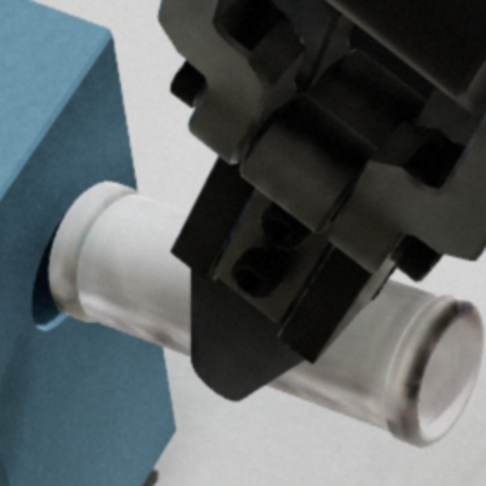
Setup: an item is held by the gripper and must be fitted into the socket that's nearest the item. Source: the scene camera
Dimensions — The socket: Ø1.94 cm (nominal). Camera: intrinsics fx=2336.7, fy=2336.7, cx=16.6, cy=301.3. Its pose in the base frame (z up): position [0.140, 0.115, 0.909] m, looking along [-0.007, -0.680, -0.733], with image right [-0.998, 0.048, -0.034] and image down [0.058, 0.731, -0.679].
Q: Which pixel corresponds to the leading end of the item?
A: (88, 247)
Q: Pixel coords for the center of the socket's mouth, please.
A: (69, 262)
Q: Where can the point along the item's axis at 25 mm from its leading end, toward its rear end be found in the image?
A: (249, 305)
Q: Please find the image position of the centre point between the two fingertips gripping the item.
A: (250, 347)
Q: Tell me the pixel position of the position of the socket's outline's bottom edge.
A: (41, 330)
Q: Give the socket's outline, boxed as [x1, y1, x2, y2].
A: [31, 193, 106, 330]
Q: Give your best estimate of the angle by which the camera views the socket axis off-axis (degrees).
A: 68.8
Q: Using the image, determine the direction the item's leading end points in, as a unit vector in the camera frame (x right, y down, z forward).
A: [-0.79, -0.30, 0.54]
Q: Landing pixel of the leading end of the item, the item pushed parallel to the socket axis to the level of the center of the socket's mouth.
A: (68, 240)
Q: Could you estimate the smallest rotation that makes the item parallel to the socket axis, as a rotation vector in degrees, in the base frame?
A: [-5, -8, 5]
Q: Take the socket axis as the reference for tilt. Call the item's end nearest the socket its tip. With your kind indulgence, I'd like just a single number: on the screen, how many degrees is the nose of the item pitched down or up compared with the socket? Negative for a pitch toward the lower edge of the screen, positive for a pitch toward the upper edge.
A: -2.1°
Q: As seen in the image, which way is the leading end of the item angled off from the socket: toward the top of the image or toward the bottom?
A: bottom
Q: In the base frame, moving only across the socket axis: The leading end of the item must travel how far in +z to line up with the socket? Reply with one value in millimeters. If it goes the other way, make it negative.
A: -4.2
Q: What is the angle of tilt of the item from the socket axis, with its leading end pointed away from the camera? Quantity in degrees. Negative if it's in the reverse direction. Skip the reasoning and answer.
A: 10.5
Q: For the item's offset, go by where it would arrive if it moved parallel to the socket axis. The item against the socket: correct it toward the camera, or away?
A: away
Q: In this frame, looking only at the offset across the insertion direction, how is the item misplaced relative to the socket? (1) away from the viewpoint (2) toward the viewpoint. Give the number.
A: 2
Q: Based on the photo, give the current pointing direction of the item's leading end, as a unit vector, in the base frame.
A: [0.77, -0.62, -0.16]
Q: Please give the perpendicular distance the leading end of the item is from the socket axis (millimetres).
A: 4.2
